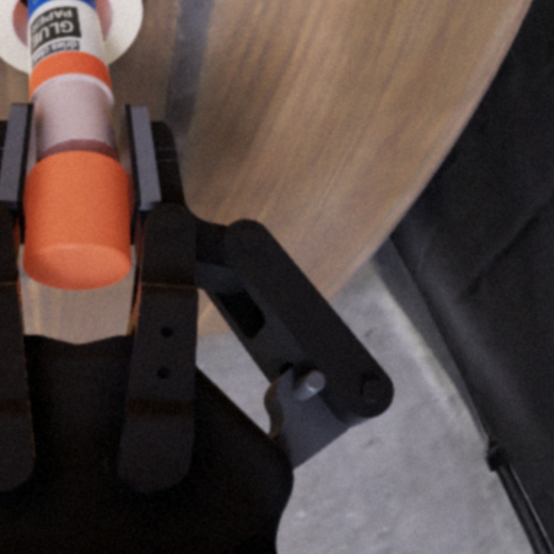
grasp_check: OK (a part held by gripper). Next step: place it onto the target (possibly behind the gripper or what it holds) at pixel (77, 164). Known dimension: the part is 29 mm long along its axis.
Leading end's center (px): [78, 180]
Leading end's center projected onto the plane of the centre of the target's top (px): [76, 161]
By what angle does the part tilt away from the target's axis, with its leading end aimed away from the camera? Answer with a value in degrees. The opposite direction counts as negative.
0
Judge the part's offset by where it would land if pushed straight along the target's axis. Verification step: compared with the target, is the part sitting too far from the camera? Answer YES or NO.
NO
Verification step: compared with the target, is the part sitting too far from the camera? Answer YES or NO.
NO
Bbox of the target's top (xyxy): [36, 138, 119, 187]
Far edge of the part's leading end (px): [80, 205]
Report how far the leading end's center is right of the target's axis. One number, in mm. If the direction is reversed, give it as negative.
0
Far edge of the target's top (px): [80, 187]
